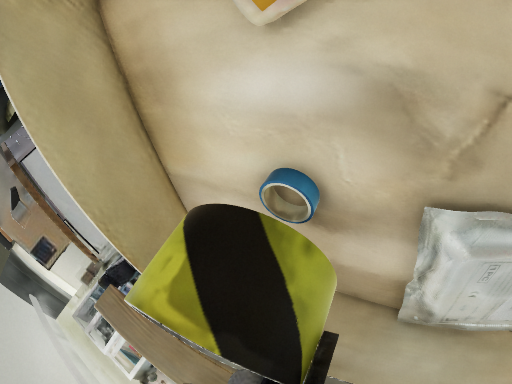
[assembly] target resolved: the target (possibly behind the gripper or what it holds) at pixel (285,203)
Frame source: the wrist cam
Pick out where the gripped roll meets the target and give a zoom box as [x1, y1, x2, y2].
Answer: [140, 94, 430, 384]
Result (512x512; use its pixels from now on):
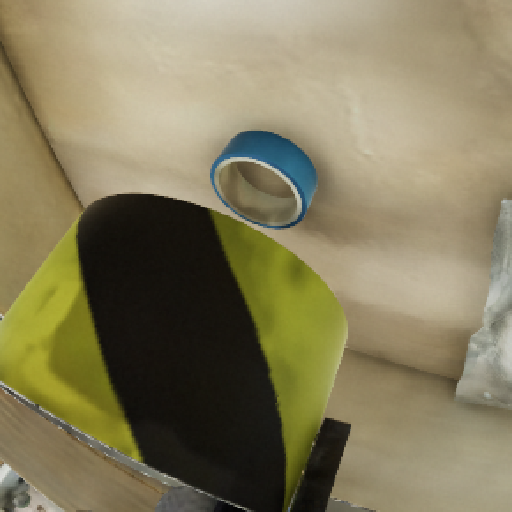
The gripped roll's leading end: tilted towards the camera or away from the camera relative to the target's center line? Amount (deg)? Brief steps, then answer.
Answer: If it were straight, the gripped roll would be seen about 69° from end-on
It's seen about 65° from end-on
Its rear end leans 69 - 65 = 4° towards the camera, so its leading end points away from the camera
Answer: 4 degrees away
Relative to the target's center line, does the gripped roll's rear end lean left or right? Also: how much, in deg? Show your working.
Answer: Leading end at [203, 298]
50 mm back along its center line: [122, 449]
If it were straight, that would be at [112, 444]
The difference has a component of 11.6 px right
At about 3.9 px/mm, that's 11.6 / 3.9 = 3.0 mm
Its rear end leans asin(3.0 / 50) = 3° that way, so its leading end points left
Answer: 3 degrees right
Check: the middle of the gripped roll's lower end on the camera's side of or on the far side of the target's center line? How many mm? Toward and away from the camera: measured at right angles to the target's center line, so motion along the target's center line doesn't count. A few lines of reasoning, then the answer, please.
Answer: Leading end at [203, 298], target at [256, 193]
Gap along the axis ≈ 37.2 mm
Pushed straight on, it lands at [255, 208]
Its miss has a component of 14.0 px away from the camera
Scale that way ≈ 1.76 px/mm
Offset = 14.0 / 1.76 = 8.0 mm
Answer: 8.0 mm to the far side
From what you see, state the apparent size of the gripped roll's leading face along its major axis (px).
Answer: 293
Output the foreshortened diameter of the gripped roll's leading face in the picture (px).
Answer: 134
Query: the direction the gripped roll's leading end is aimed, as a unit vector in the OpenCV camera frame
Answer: [0.40, -0.65, 0.64]
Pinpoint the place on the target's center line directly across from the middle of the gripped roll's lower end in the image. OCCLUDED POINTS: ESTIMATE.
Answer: [202, 285]
